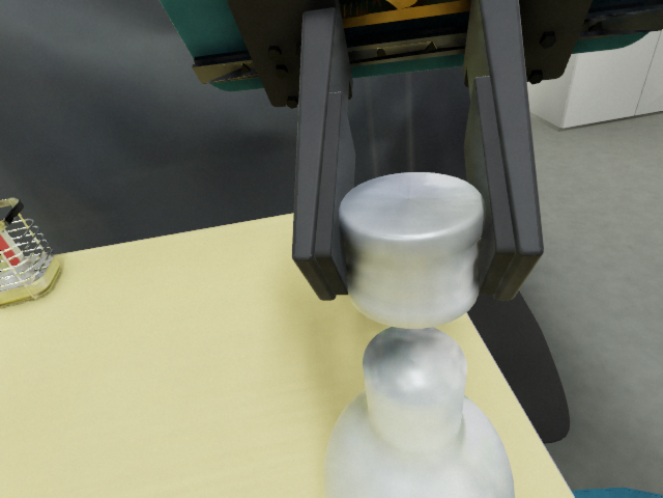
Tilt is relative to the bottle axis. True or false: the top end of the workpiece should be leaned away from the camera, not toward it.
False
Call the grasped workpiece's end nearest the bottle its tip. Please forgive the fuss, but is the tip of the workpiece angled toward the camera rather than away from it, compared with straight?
Yes
